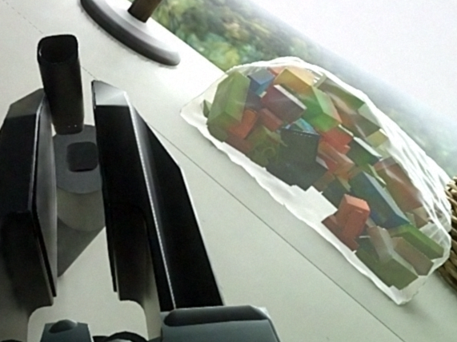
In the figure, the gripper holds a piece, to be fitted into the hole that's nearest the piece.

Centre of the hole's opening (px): x=81, y=156
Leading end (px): x=69, y=122
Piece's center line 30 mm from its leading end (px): x=59, y=57
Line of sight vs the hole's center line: 29°
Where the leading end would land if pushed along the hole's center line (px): x=72, y=150
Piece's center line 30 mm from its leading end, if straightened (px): x=60, y=56
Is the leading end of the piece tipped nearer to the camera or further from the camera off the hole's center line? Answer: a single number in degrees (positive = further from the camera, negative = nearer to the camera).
1
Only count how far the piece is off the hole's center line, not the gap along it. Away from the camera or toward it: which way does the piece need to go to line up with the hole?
toward
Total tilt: 1°
